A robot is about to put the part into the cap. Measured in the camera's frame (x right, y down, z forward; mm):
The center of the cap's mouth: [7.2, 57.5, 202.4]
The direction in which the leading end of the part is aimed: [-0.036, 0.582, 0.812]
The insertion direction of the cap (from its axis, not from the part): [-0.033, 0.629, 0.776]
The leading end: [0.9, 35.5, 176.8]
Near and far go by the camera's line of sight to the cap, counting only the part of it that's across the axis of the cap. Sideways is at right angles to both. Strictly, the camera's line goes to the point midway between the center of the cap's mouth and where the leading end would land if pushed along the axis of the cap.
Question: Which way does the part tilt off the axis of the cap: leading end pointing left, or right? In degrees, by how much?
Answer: 1° left
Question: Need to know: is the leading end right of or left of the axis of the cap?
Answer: Left
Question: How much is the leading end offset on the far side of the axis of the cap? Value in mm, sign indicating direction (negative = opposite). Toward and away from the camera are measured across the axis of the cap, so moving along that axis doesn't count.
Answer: 0
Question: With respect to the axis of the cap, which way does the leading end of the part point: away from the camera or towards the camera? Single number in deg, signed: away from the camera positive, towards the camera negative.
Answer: 3
